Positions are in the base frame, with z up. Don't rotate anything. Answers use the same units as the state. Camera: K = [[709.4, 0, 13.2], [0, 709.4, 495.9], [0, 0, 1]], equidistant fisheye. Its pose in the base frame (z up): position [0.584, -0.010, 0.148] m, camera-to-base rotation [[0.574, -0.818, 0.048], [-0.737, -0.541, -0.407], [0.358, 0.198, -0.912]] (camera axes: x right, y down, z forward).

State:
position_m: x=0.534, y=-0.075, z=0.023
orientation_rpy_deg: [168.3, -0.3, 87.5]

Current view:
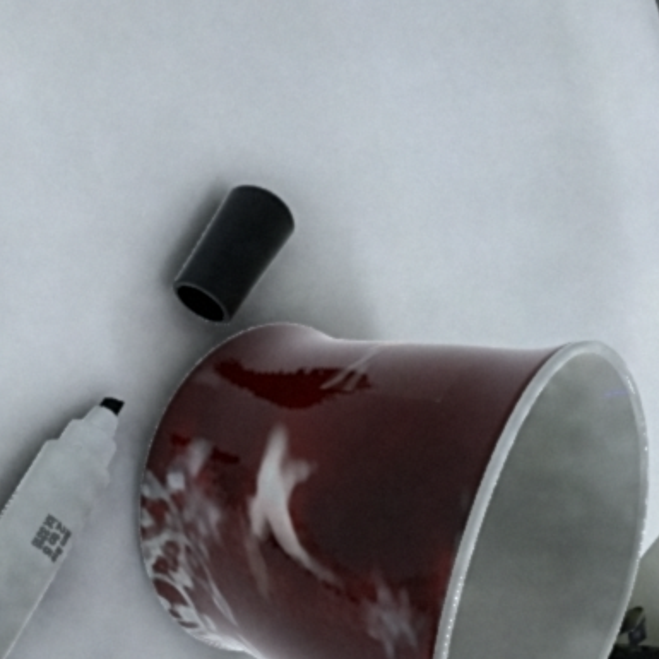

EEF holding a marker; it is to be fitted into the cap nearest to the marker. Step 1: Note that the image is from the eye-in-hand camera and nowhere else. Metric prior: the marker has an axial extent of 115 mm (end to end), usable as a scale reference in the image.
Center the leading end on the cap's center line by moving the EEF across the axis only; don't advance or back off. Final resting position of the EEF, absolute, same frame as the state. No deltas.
x=0.534, y=-0.076, z=0.029

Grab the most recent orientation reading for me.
[168.3, -0.3, 87.5]

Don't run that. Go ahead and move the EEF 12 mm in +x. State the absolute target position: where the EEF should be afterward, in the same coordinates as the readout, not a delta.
x=0.546, y=-0.075, z=0.023
